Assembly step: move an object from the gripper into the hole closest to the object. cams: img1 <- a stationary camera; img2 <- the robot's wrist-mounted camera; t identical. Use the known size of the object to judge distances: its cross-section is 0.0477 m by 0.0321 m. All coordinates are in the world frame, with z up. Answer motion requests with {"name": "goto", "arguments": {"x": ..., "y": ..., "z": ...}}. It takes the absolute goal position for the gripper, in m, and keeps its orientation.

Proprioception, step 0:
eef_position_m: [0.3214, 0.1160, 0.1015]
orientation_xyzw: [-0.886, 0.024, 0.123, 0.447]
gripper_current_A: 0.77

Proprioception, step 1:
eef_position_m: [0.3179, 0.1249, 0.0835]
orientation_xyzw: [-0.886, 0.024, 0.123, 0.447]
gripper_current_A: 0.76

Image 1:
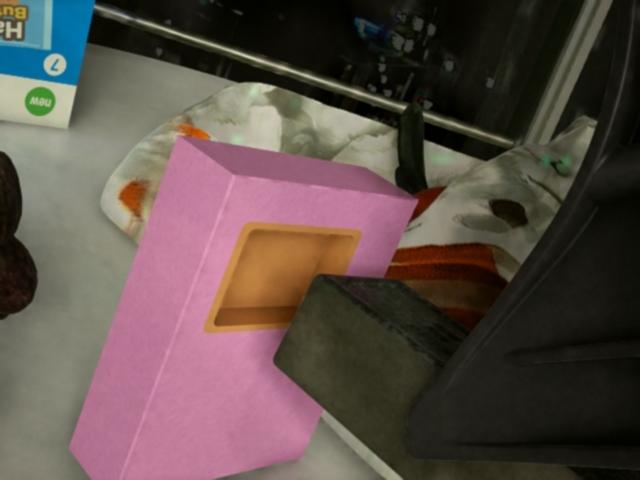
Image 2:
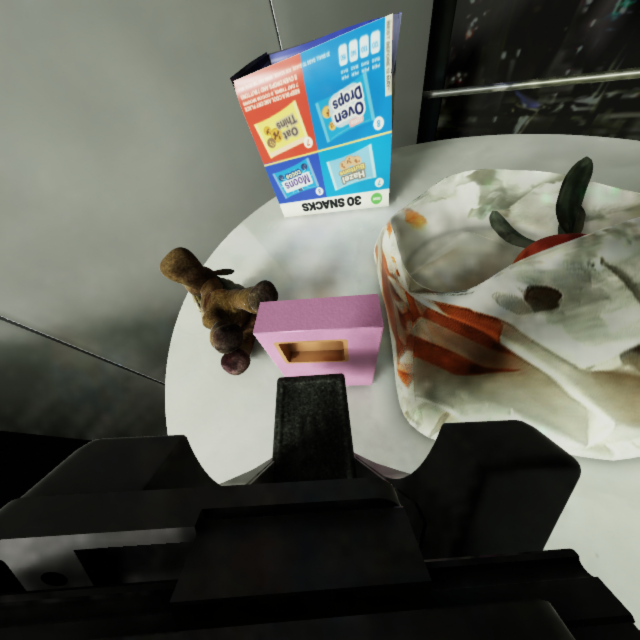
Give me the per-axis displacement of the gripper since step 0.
[-0.0035, 0.0089, -0.0180]
